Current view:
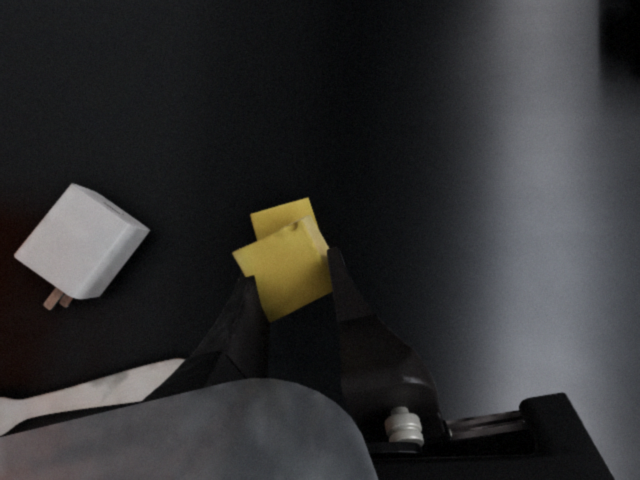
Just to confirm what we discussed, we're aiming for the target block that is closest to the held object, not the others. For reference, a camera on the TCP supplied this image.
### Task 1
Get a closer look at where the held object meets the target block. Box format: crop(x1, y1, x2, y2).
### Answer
crop(200, 140, 420, 360)
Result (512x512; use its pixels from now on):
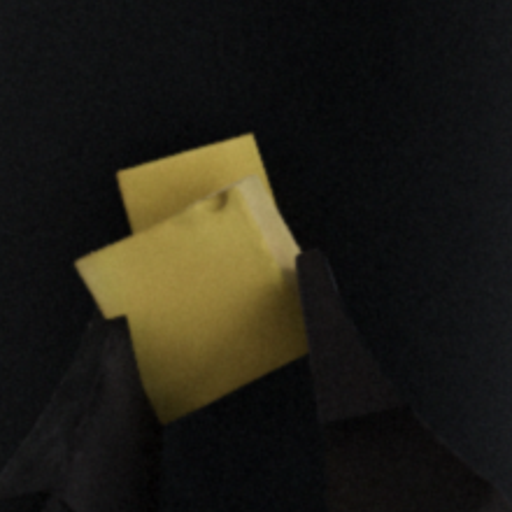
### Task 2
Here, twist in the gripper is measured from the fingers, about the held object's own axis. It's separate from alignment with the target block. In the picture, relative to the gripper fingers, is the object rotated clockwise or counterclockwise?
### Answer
It's rotated counterclockwise.
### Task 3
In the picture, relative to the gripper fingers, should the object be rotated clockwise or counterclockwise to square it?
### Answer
It should be rotated clockwise.
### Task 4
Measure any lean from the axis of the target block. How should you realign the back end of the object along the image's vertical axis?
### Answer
Tilt it up
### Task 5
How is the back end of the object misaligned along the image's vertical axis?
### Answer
Tilted down
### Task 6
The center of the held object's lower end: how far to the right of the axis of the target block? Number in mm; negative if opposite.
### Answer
+6
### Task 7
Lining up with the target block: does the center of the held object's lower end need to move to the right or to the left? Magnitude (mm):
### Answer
6 mm left
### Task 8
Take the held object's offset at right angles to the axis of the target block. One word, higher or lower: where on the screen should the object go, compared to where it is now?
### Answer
higher
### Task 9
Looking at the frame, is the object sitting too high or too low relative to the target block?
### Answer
Too low
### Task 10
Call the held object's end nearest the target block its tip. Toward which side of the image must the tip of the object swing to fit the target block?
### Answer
Left
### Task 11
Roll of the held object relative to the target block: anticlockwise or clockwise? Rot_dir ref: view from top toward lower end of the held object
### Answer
Anticlockwise
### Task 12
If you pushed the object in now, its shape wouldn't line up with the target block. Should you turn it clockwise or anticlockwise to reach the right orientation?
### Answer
Turn it clockwise.
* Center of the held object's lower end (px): (228, 274)
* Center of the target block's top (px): (204, 219)
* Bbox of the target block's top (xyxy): [114, 131, 294, 310]
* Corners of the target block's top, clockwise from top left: (114, 170), (254, 131), (294, 269), (153, 310)
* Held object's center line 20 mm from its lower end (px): (211, 292)
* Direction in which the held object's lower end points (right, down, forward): [0.11, -0.12, 0.99]
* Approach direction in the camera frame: [-0.04, 0.09, 0.99]
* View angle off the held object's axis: 14°
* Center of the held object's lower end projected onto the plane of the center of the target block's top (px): (229, 276)
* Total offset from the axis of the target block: 15 mm
